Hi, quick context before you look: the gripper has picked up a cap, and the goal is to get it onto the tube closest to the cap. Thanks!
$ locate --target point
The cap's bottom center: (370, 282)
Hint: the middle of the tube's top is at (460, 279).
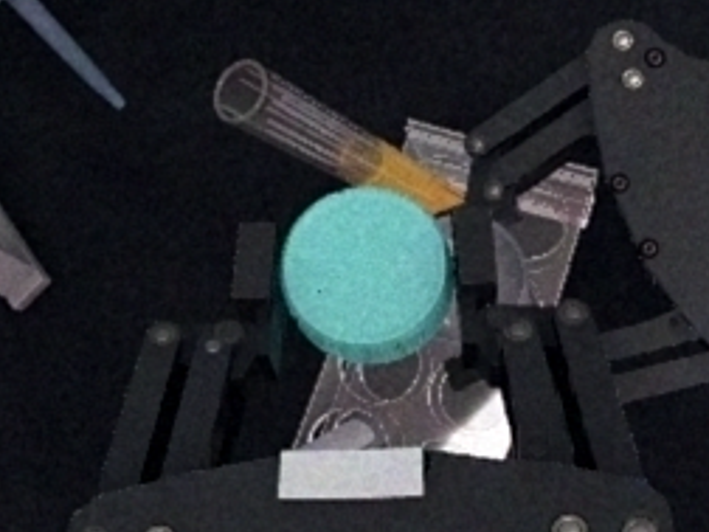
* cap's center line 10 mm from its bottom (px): (366, 269)
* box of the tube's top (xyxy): [394, 214, 527, 345]
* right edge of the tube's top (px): (528, 275)
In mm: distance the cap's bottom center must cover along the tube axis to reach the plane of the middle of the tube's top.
Unclear when looking along the axis: roughly 4 to 22 mm. A side view would settle it.
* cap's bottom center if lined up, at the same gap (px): (458, 275)
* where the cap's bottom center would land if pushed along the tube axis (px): (376, 286)
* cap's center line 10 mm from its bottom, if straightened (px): (360, 275)
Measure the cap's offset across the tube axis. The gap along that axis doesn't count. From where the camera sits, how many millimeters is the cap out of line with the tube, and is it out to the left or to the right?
17.9 mm, to the left
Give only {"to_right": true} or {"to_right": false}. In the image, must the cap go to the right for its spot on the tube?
{"to_right": true}
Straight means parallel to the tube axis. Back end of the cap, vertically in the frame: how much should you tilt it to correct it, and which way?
6°, down
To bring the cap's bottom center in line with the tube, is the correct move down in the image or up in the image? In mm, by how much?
0.9 mm up
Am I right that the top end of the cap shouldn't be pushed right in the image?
Yes
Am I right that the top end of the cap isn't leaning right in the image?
No
